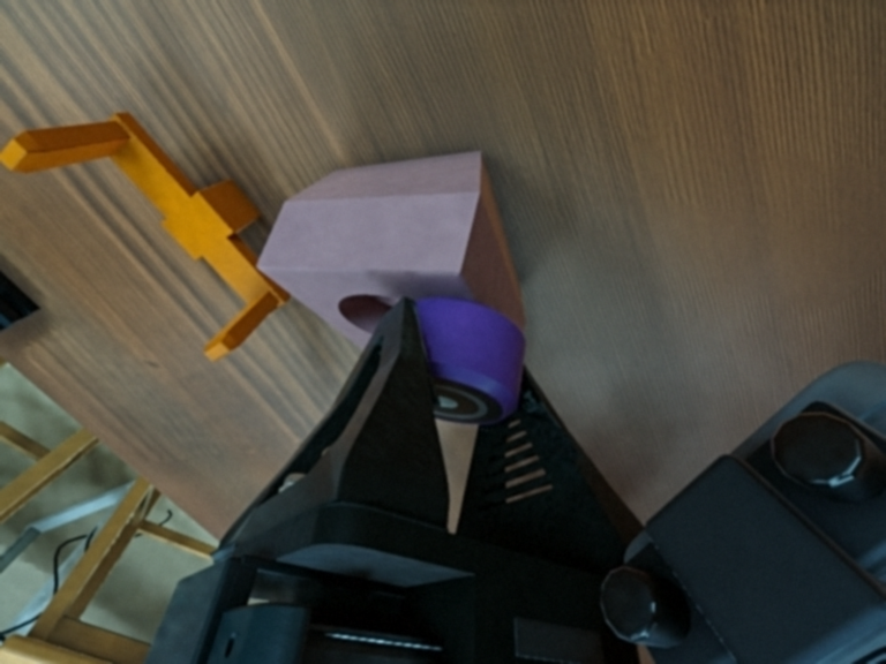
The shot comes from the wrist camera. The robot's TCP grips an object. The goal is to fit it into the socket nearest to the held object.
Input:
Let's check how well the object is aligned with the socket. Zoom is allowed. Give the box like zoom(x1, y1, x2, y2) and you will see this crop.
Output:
zoom(140, 20, 630, 510)
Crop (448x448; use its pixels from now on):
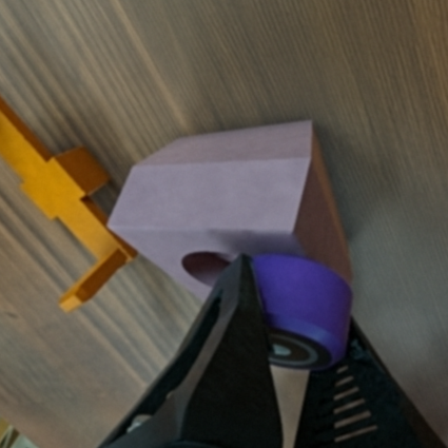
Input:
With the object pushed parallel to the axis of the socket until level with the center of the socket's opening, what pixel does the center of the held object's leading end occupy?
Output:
(294, 275)
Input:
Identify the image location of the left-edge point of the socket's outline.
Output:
(181, 264)
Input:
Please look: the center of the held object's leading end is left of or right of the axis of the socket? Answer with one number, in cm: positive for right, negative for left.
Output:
+2.27
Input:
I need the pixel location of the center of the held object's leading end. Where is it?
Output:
(292, 283)
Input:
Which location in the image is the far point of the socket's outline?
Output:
(234, 295)
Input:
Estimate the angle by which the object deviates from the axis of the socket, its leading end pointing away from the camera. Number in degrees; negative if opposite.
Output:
+7
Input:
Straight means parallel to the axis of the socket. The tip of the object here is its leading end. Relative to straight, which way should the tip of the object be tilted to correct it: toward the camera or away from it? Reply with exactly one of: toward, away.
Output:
toward
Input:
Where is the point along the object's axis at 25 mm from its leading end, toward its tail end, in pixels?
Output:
(279, 344)
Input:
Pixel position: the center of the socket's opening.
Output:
(236, 278)
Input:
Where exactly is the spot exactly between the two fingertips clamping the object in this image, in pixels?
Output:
(287, 296)
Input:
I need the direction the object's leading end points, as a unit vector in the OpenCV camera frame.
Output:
[0.21, -0.86, 0.47]
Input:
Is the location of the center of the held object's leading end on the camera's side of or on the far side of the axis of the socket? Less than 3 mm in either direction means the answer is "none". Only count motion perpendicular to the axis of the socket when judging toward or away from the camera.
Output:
Camera's side
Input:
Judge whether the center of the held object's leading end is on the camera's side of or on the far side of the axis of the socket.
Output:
Camera's side
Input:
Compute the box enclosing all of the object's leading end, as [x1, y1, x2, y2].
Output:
[238, 250, 349, 309]
